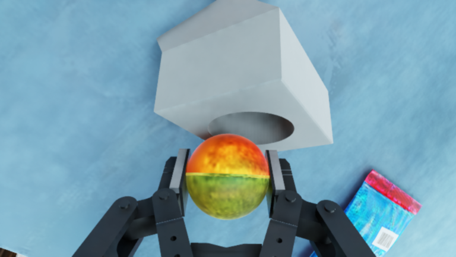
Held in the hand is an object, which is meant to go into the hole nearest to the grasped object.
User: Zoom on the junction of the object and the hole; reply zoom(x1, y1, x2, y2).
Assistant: zoom(100, 7, 350, 257)
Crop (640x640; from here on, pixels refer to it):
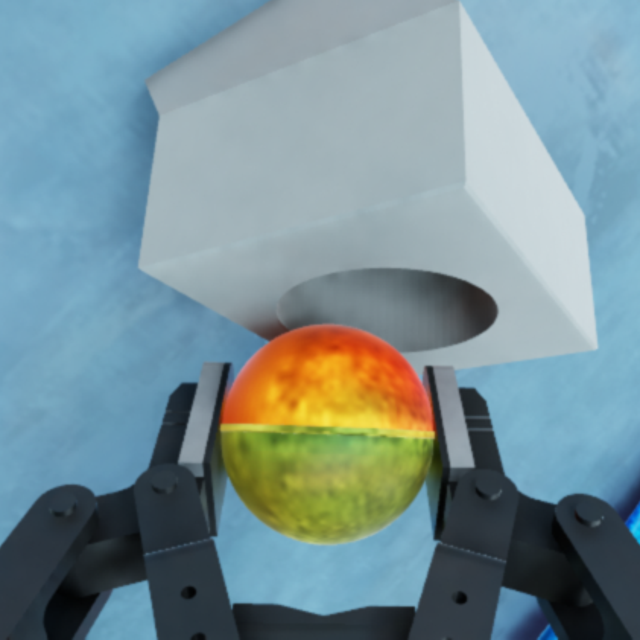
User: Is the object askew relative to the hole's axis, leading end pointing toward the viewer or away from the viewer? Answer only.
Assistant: toward
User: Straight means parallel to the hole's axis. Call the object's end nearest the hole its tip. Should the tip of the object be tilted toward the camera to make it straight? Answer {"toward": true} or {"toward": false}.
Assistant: {"toward": false}
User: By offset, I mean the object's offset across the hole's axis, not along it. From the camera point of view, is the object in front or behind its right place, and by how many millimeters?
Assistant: Behind, 2.1 mm
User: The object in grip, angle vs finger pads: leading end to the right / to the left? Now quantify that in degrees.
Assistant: 1° right
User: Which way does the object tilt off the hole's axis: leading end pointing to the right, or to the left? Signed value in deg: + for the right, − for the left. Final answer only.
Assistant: 0
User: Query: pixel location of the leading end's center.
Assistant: (331, 325)
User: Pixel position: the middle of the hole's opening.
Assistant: (386, 316)
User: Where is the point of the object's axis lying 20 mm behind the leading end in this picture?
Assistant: (328, 411)
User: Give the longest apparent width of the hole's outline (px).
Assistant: 221
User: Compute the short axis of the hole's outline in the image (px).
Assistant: 85
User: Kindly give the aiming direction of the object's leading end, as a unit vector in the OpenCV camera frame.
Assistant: [0.04, -0.99, 0.16]
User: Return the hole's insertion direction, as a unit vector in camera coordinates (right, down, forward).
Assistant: [0.04, -0.92, 0.39]
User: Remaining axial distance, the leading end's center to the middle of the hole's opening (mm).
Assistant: 1.9 mm
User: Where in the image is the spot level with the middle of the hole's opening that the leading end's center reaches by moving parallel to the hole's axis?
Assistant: (331, 318)
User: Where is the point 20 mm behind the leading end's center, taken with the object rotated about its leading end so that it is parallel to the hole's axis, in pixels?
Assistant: (328, 408)
